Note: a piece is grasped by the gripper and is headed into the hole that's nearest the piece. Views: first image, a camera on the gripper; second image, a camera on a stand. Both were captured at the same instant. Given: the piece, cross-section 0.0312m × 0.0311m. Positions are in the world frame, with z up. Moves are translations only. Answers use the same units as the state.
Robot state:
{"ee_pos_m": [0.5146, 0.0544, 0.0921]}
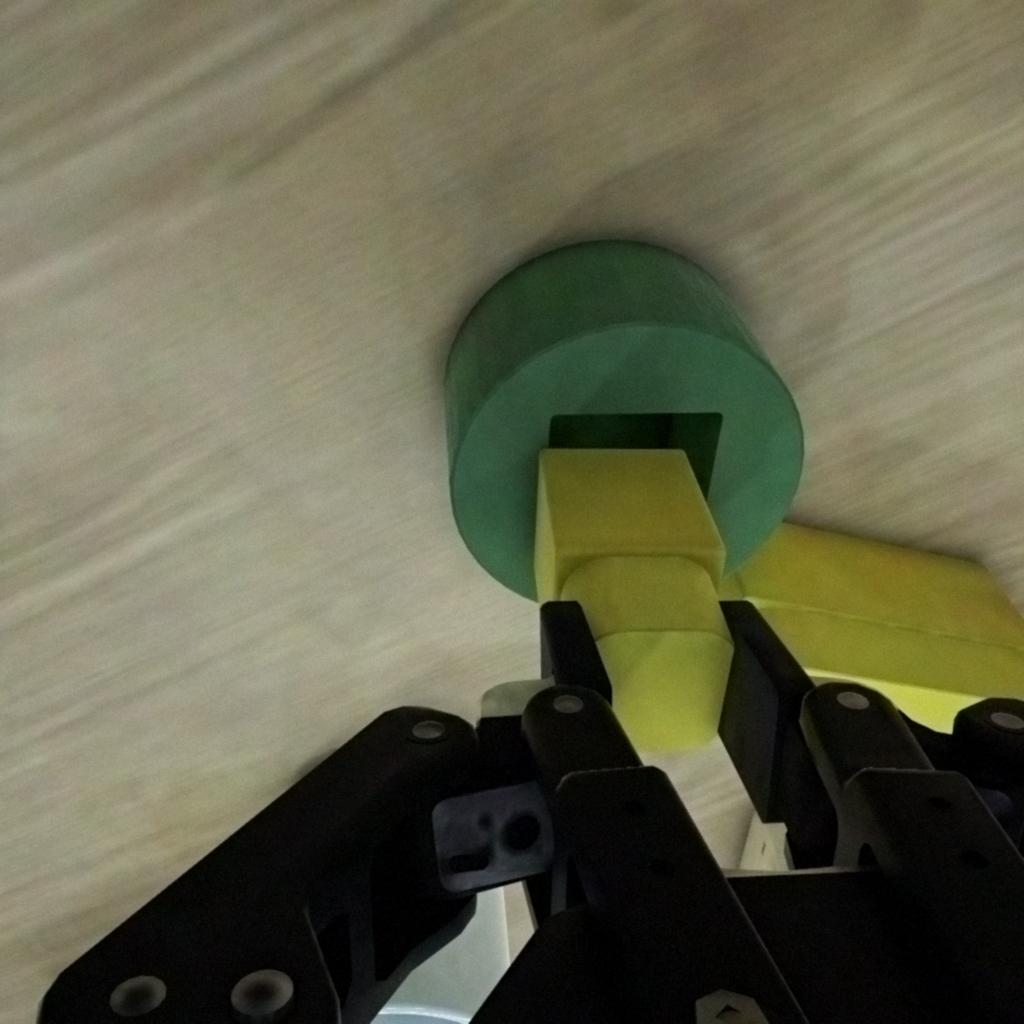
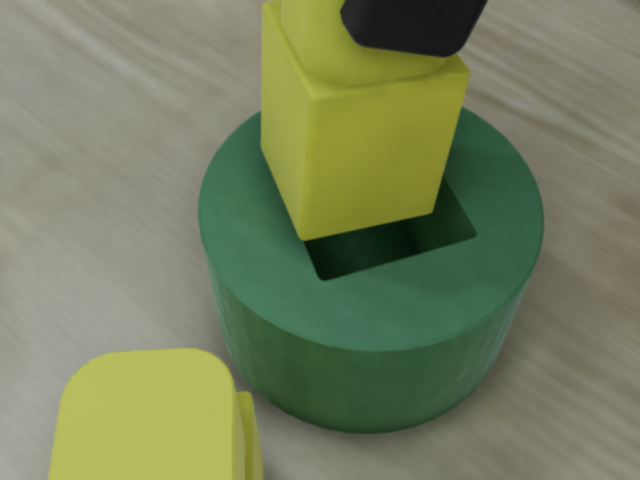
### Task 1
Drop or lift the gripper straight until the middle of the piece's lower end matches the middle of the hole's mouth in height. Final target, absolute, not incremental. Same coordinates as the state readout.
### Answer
[0.5146, 0.0544, 0.0893]
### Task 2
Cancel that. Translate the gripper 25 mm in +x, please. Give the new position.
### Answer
[0.5396, 0.0544, 0.0921]
